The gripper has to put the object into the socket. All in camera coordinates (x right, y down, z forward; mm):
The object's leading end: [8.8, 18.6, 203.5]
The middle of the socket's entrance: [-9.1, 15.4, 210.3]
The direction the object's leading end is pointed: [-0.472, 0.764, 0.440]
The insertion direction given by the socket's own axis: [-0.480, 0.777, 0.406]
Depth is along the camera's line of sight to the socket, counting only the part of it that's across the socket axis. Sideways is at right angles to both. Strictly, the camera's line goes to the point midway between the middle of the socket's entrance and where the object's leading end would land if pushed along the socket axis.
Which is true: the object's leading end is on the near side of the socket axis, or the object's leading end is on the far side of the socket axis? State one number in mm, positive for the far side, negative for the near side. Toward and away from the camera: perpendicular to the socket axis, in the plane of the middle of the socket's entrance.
-3
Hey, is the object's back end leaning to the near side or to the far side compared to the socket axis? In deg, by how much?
2° to the near side
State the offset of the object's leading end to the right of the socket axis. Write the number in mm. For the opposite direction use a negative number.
17
